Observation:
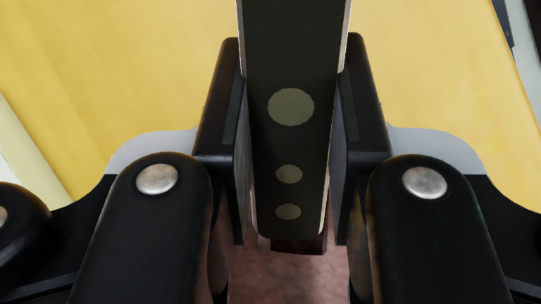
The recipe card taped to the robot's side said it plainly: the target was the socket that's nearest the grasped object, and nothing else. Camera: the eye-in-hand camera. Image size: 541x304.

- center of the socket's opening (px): [295, 216]
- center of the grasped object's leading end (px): [288, 204]
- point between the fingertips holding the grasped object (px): [291, 74]
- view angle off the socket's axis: 43 degrees
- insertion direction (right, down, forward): [0.01, 0.79, 0.61]
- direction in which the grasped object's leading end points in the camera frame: [0.02, 0.72, 0.69]
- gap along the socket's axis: 4 mm
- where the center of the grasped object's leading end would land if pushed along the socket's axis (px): [287, 215]
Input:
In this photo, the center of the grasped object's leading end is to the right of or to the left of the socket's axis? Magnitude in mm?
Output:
left, 2 mm
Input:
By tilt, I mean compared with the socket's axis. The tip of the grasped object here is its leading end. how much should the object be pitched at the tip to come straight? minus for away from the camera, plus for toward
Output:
+6°
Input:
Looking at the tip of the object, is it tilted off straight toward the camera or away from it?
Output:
Away
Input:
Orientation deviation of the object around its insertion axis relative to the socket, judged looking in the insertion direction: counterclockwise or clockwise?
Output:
counterclockwise
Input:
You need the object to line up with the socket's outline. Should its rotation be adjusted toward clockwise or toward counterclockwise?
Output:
It should be adjusted toward clockwise.
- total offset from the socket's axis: 2 mm
